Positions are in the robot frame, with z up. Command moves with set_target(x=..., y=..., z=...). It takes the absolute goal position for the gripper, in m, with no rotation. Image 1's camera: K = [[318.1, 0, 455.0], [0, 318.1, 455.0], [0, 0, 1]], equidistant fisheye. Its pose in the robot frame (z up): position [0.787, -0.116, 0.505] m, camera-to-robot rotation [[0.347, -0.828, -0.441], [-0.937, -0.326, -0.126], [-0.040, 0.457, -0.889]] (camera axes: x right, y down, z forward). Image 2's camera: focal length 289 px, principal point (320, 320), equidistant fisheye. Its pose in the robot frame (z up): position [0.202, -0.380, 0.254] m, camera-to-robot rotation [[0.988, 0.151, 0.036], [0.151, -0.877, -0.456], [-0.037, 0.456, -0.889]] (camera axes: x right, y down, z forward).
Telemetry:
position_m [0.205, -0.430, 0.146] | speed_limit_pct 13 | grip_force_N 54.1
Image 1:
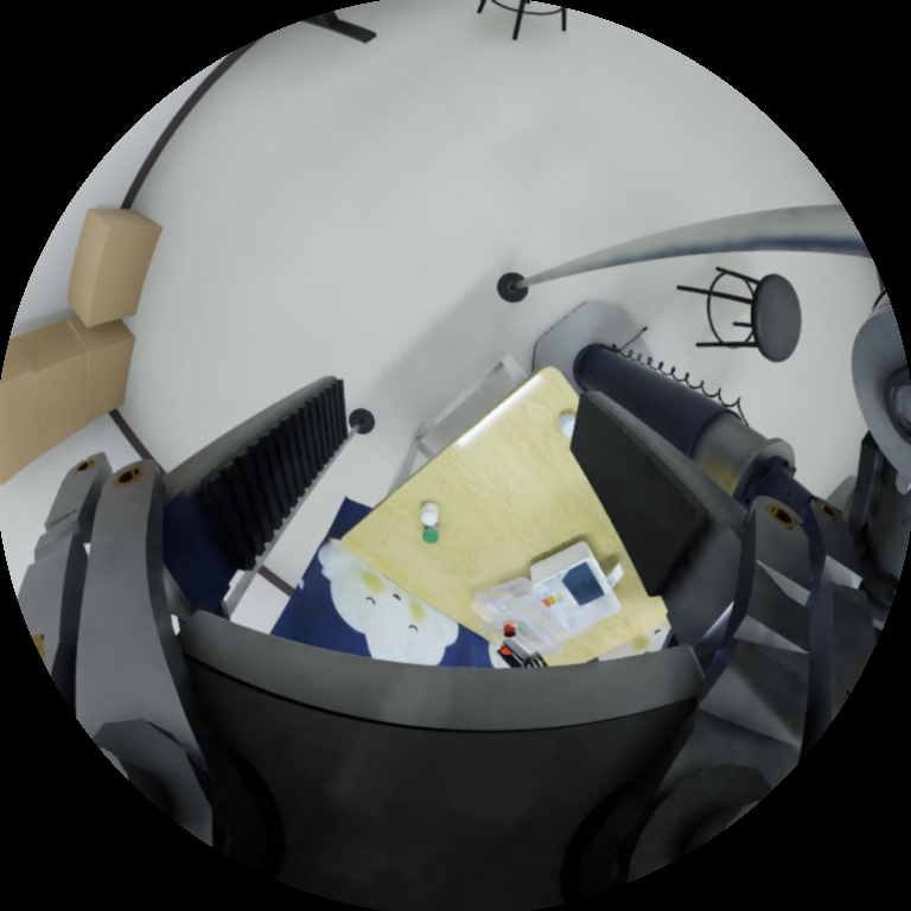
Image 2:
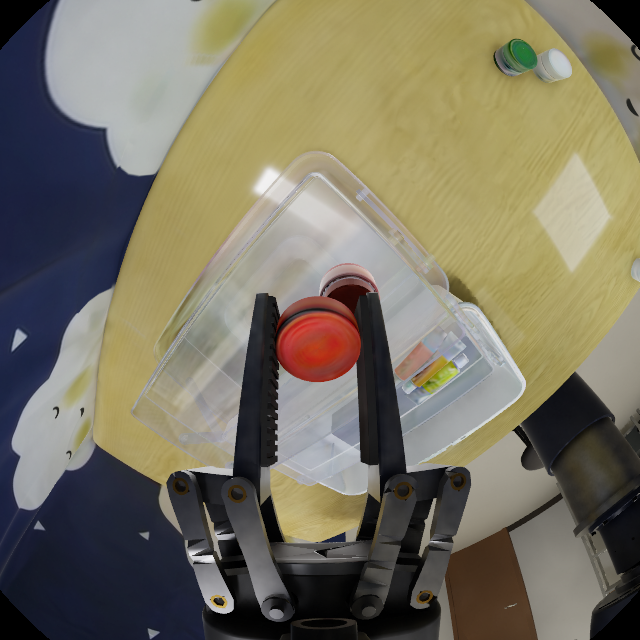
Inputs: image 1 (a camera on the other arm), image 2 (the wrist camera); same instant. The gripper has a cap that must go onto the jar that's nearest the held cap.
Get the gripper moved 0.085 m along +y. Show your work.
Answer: Now at [0.205, -0.430, 0.146]
Move by [0.000, 0.085, 0.000]
x: 0.205 + 0.000 = 0.205
y: -0.430 + 0.085 = -0.345
z: 0.146 + 0.000 = 0.146
=> set_target(x=0.205, y=-0.345, z=0.146)
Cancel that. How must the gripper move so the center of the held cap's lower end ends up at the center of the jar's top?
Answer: set_target(x=0.220, y=-0.429, z=0.120)
